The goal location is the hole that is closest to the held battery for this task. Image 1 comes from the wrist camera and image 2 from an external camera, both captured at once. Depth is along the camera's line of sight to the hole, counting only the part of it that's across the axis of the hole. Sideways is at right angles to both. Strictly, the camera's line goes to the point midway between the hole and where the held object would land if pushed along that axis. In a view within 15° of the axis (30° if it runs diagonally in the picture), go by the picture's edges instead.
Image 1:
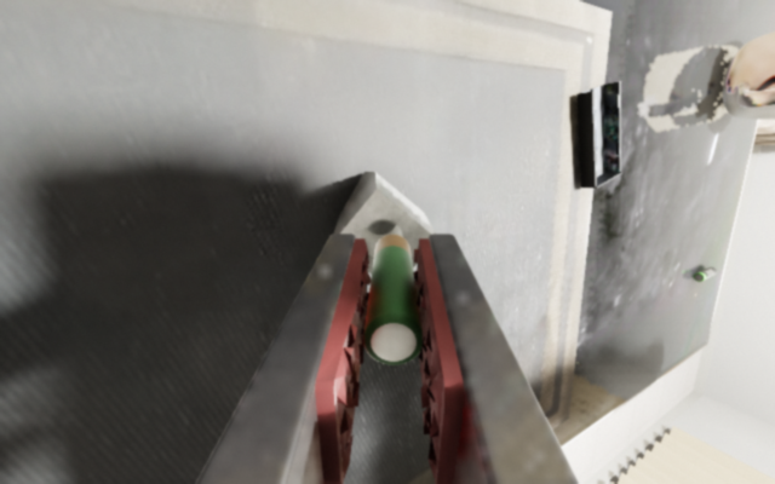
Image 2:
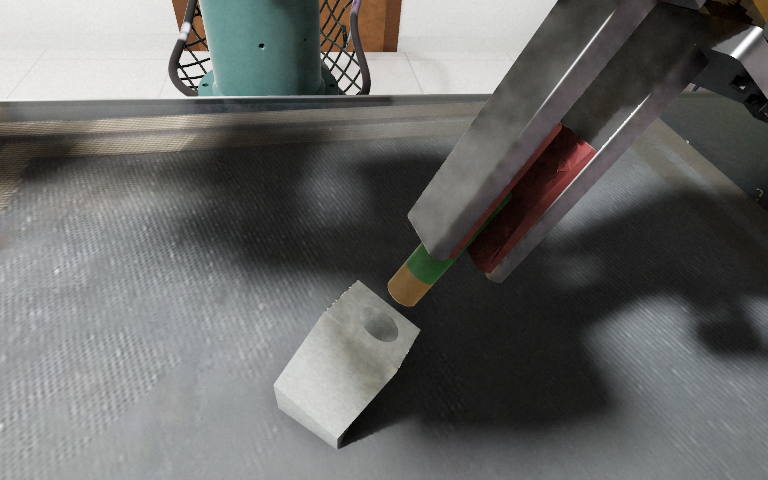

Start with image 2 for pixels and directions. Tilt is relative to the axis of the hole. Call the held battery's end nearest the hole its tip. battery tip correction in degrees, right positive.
2
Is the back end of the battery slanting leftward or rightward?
It slants rightward.
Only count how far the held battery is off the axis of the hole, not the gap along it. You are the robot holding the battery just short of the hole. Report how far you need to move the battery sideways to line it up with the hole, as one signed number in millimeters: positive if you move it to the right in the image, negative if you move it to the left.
+0.6 mm
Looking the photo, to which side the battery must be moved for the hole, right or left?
Right
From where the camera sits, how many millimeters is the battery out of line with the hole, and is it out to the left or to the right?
0.6 mm, to the left
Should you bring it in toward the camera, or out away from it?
Out away from it
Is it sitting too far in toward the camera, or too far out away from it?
Too far in toward the camera
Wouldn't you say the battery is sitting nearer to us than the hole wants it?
Yes
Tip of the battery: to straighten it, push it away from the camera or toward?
Away
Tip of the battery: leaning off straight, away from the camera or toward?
Toward
